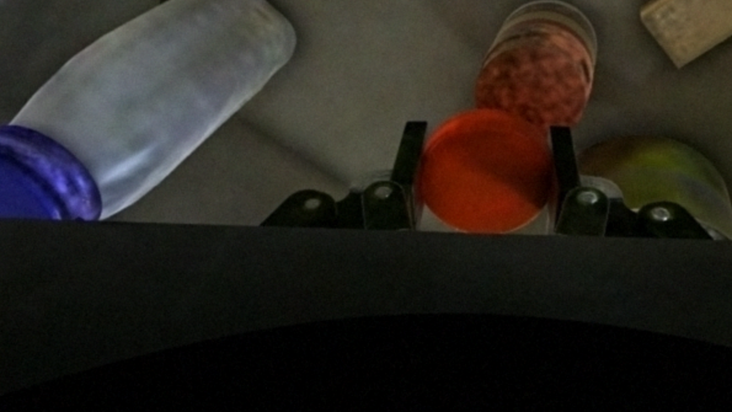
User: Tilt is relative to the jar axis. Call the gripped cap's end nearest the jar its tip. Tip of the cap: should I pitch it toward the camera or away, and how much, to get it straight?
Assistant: Toward, 2°
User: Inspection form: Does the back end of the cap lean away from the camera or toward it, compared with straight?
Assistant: The back end leans 2° toward the camera.
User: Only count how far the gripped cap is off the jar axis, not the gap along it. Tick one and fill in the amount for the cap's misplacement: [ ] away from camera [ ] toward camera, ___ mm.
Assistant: Away from camera, 12.1 mm
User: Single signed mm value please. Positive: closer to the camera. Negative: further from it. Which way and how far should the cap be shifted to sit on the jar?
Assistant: 12.1
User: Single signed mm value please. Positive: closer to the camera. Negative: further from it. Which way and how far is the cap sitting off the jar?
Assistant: -12.1
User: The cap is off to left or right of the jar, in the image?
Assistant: Left
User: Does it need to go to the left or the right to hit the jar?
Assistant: right
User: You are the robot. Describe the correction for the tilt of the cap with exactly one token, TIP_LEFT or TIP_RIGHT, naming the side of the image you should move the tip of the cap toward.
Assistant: TIP_RIGHT
